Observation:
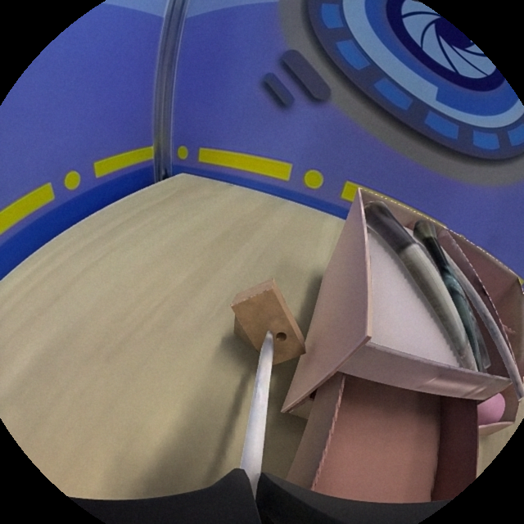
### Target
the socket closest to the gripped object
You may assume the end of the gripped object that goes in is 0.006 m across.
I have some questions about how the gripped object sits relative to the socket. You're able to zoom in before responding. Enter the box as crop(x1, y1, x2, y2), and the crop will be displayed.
crop(230, 290, 330, 390)
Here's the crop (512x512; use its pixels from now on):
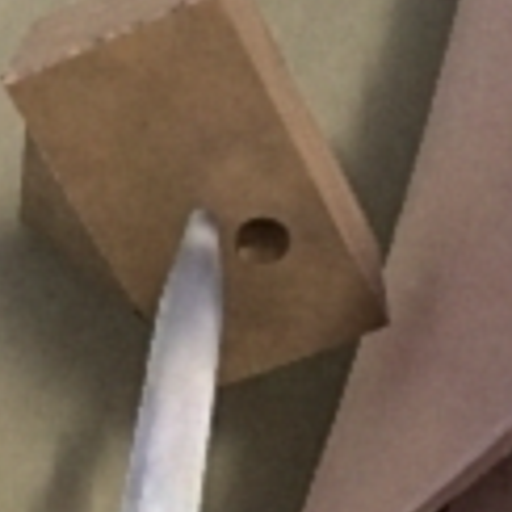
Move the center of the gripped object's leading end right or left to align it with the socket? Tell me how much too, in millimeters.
7.0 mm right
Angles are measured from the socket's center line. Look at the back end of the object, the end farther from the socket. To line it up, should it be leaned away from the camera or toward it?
Toward it
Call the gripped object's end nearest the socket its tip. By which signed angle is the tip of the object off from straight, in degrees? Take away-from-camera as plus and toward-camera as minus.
-7.1°
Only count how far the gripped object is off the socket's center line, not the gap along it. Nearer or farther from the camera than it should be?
nearer
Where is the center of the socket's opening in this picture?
(262, 241)
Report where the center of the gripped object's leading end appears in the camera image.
(203, 220)
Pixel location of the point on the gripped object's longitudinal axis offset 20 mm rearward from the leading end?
(188, 340)
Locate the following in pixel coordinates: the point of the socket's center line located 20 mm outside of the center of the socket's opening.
(259, 344)
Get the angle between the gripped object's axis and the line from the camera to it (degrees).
38.9
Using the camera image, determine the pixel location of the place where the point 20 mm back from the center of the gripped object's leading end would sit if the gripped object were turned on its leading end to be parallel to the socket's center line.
(191, 322)
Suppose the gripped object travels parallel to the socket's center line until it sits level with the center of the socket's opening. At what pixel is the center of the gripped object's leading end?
(203, 215)
